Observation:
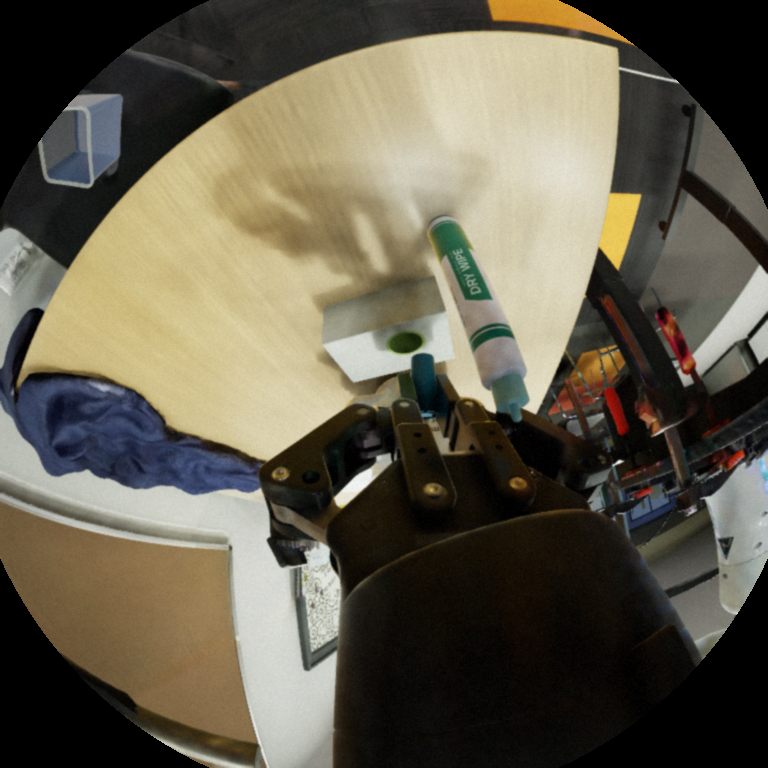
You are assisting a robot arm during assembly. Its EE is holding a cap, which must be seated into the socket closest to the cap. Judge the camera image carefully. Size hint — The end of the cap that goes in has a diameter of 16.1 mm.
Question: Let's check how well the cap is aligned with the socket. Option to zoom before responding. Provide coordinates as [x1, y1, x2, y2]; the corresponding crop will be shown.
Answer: [350, 300, 490, 440]
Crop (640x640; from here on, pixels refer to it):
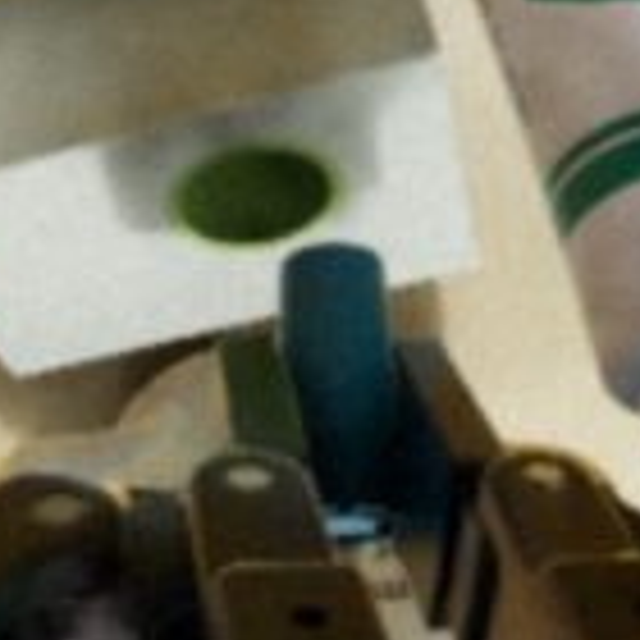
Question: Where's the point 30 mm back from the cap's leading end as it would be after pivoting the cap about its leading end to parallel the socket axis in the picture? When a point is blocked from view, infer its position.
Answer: (371, 471)
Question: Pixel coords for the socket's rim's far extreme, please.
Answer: (265, 243)
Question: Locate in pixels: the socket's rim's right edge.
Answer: (332, 185)
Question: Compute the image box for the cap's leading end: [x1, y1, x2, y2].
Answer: [278, 240, 385, 287]
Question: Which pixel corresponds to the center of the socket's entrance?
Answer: (255, 199)
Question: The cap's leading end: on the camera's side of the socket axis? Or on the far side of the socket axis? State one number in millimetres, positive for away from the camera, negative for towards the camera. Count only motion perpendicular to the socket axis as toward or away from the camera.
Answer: +2.1
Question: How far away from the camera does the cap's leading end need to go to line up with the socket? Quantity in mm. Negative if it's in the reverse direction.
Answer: -2.1
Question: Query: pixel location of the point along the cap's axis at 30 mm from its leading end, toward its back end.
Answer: (338, 485)
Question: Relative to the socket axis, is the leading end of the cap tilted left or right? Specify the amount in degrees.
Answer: right, 8.0°
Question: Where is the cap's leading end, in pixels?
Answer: (331, 264)
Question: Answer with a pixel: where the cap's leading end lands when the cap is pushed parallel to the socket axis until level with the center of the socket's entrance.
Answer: (318, 197)
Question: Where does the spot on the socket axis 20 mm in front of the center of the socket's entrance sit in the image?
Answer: (276, 325)
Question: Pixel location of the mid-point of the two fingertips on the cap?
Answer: (322, 406)
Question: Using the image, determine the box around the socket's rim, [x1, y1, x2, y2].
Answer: [178, 150, 331, 244]
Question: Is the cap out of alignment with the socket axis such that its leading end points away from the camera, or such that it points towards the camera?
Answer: towards
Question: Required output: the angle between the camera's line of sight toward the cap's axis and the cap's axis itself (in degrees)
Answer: 63.9°
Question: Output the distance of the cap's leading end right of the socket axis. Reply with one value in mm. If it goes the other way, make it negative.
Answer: +8.4
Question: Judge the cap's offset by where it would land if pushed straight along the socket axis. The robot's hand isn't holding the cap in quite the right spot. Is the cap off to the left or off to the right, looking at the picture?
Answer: It's off to the right.
